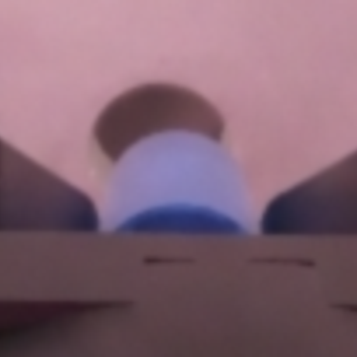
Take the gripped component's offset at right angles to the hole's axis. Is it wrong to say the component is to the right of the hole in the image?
No
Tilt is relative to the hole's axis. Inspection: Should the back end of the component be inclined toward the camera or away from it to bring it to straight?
The back end should be inclined 12° away from the camera.
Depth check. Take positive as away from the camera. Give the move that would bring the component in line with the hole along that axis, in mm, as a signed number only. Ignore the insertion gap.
+1.5
